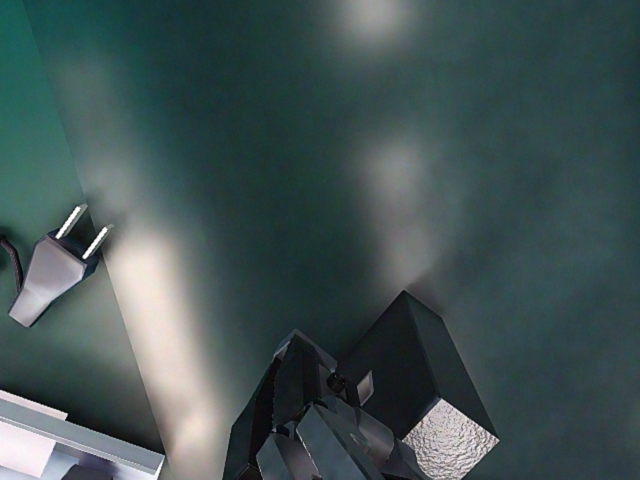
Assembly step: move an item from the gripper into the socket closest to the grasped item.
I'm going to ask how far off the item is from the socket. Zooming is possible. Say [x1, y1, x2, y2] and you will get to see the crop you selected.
[240, 320, 400, 480]
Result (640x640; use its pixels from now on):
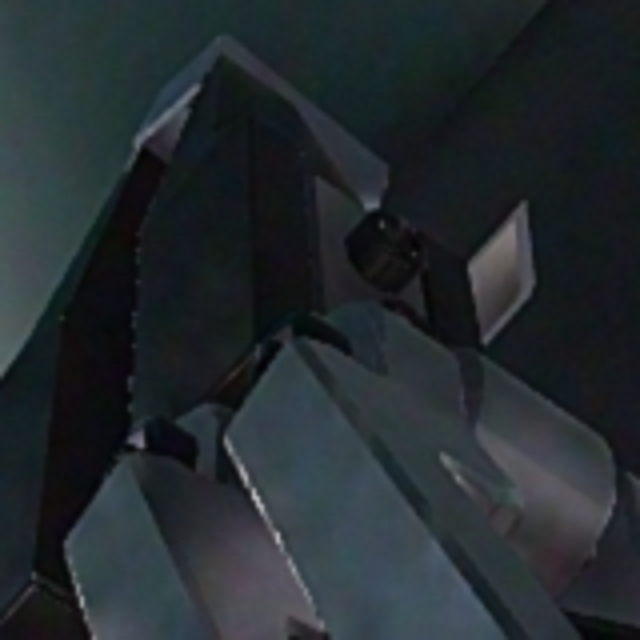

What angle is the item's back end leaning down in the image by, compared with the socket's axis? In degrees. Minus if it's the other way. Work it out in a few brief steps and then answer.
Leading end at (348, 229)
10 mm back along its center line: (261, 158)
If it were straight, that would be at (256, 165)
The difference has a component of 8.2 px up in the image
At about 11.81 px/mm, that's 8.2 / 11.81 = 0.7 mm
Its back end leans asin(0.7 / 10) = 4° that way, so its leading end points down in the image
Answer: -4

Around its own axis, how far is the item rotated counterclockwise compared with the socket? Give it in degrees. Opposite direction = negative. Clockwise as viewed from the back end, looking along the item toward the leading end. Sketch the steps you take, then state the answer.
Across its leading end, its midline runs from (312, 258) to (385, 200)
Matched to the socket, that would run from (309, 269) to (387, 189)
So it's rolled about 18° clockwise
Answer: -18

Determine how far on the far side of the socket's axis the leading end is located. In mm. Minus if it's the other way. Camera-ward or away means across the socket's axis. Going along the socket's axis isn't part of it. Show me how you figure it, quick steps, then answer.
Leading end at (348, 229), socket at (465, 315)
Gap along the axis ≈ 13.7 mm
Pushed straight in, it lands at (472, 316)
Its miss has a component of 6.9 px toward the camera
Scale that way ≈ 4.12 px/mm
Offset = 6.9 / 4.12 = 1.7 mm
Answer: -1.7

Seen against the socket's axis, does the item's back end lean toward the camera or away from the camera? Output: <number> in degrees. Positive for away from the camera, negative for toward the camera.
1
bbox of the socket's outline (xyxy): [412, 220, 522, 414]
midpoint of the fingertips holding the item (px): (215, 94)
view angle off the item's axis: 74°
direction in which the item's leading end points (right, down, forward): [0.76, 0.64, 0.10]
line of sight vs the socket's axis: 69°
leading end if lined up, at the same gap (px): (342, 229)
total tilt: 4°
